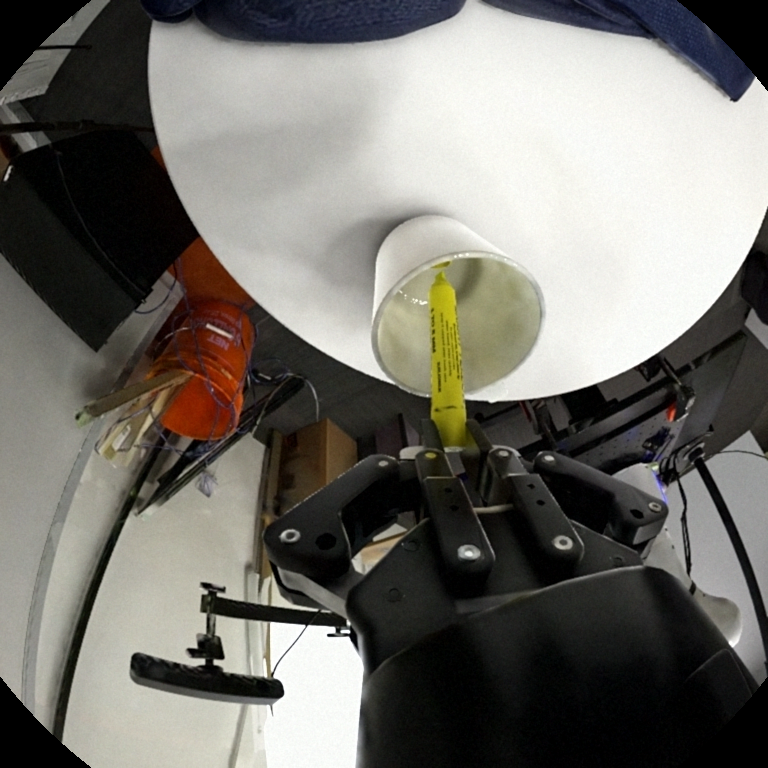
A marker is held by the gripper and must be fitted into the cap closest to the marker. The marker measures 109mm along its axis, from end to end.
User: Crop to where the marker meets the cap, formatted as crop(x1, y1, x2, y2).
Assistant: crop(400, 230, 500, 330)
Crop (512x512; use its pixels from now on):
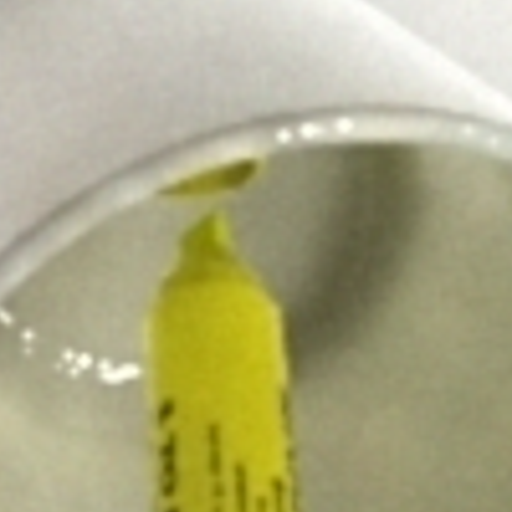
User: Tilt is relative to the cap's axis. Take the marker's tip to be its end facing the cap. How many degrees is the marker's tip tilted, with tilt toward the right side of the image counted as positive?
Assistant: 4°
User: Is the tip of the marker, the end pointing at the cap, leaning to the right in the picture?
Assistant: Yes
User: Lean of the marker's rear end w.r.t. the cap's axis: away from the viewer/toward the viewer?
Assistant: toward
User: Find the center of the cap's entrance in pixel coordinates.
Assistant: [200, 171]
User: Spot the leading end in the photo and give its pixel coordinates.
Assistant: [206, 213]
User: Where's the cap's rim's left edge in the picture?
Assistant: [140, 180]
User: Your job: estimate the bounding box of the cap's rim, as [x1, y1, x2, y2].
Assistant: [141, 144, 259, 196]
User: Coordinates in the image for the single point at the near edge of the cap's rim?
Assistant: [195, 145]
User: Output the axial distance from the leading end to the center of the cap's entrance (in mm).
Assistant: 4.9 mm
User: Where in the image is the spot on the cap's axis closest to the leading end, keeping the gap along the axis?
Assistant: [206, 206]
